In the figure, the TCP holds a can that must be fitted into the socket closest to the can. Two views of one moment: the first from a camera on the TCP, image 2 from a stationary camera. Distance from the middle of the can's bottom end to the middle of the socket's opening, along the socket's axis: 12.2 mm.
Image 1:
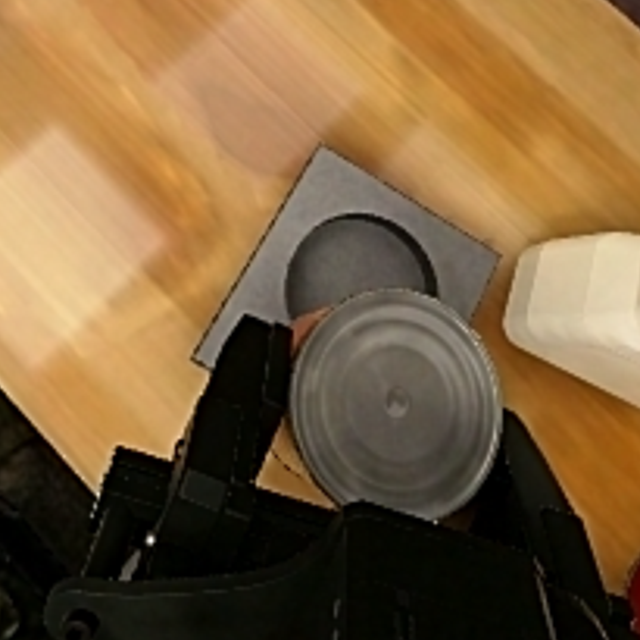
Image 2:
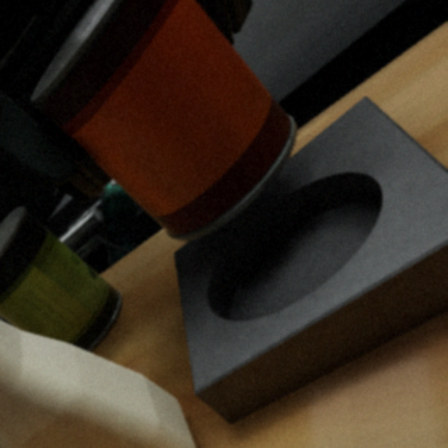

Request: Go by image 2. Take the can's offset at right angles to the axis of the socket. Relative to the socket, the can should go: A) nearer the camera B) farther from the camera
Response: A

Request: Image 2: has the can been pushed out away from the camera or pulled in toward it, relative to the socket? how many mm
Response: pushed out away from the camera, 30.5 mm

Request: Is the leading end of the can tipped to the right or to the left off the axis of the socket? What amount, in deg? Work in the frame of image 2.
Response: 0 deg

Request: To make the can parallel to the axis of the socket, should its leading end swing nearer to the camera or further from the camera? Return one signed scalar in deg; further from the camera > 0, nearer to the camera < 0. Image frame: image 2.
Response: 0
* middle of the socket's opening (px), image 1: (362, 291)
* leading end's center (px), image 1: (333, 394)
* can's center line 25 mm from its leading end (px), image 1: (355, 397)
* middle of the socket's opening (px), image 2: (283, 248)
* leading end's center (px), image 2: (227, 182)
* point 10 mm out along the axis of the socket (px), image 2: (261, 224)
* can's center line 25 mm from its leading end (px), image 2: (173, 123)
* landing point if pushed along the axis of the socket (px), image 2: (251, 208)
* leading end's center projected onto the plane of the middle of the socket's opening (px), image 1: (324, 393)

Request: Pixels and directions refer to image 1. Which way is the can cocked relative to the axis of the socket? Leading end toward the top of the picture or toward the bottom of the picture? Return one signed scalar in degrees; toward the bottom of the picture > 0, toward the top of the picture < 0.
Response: 0
